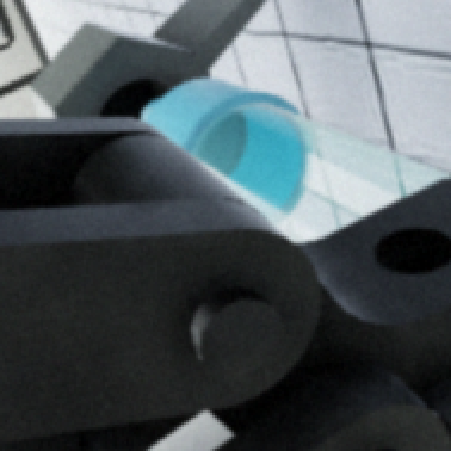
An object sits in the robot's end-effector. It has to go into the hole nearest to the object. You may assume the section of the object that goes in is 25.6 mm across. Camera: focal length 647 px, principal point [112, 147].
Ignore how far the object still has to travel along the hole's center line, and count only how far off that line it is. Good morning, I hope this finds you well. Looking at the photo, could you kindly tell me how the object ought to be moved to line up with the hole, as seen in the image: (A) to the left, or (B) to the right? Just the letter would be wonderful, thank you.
A
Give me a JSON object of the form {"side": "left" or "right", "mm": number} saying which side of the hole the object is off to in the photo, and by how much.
{"side": "right", "mm": 3}
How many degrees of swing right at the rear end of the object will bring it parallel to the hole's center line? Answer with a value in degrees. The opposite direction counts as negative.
-1
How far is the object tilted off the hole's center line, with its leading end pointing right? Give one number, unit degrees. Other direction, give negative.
-1
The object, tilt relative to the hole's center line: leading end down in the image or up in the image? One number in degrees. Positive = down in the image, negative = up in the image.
1
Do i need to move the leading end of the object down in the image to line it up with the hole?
yes
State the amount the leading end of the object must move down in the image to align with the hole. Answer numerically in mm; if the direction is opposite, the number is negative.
3
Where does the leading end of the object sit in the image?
[158, 117]
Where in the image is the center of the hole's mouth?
[143, 126]
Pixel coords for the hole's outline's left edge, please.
[97, 130]
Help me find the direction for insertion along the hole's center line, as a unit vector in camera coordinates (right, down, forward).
[-0.31, -0.28, 0.91]
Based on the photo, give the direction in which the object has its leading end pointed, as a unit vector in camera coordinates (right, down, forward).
[-0.33, -0.27, 0.90]
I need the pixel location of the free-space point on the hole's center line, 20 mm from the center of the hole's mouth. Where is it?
[171, 146]
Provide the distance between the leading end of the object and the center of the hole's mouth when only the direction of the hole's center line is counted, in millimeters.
4 mm
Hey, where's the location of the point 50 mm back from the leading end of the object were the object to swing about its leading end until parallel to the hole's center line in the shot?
[249, 176]
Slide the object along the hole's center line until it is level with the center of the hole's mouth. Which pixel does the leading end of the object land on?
[153, 114]
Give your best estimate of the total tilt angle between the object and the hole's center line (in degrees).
1°
